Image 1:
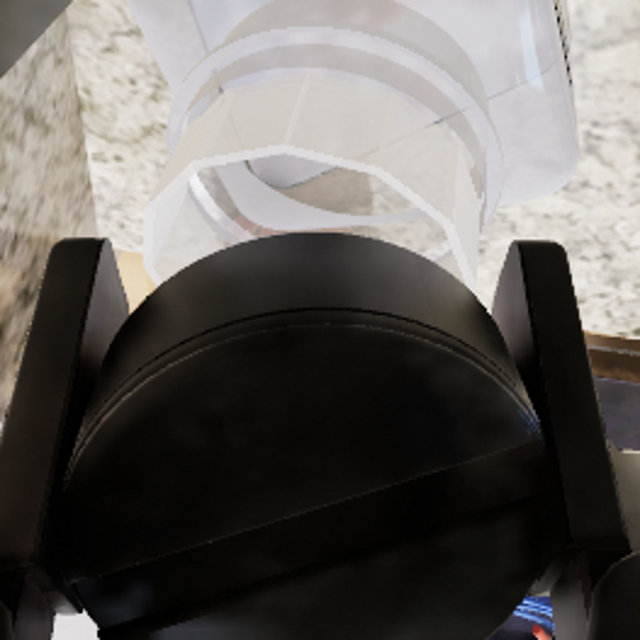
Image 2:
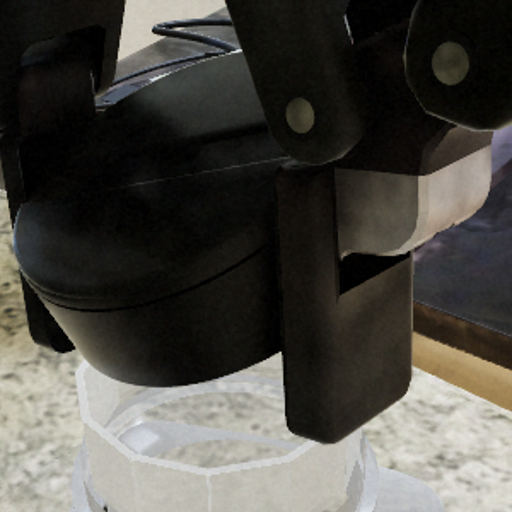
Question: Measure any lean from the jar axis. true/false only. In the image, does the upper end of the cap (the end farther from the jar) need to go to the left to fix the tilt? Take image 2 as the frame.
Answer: false

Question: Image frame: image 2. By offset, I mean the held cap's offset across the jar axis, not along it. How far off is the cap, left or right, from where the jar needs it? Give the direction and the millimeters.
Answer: 2 mm right

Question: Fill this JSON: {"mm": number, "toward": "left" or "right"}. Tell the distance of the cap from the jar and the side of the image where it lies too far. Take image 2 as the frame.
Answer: {"mm": 2, "toward": "right"}

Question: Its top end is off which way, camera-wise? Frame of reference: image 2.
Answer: Toward the camera.

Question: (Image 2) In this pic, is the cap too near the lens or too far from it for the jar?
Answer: Too far
